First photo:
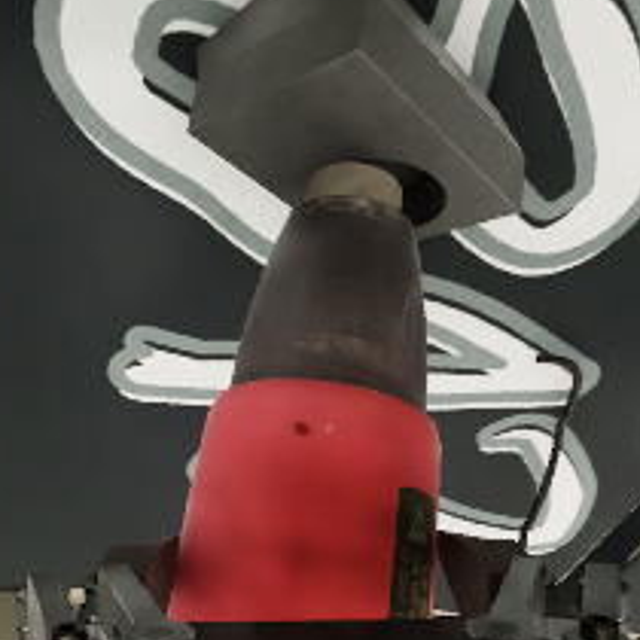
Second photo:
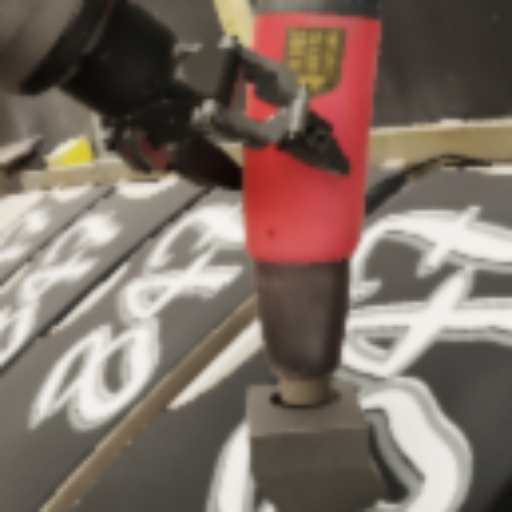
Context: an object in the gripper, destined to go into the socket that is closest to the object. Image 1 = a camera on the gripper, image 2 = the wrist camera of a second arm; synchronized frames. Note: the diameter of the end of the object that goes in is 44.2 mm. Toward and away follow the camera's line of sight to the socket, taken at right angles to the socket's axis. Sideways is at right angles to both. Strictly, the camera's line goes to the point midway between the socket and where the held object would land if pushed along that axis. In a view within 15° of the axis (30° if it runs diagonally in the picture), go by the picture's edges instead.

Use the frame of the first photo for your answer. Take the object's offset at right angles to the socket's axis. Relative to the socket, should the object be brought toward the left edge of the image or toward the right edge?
It should be brought toward the right edge.
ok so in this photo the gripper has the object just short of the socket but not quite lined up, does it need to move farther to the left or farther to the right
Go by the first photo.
farther to the right
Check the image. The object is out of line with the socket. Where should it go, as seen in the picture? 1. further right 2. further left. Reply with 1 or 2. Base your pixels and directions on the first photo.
1
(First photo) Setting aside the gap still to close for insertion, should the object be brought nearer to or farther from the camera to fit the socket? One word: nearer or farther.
farther
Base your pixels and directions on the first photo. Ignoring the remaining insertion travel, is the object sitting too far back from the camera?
No.
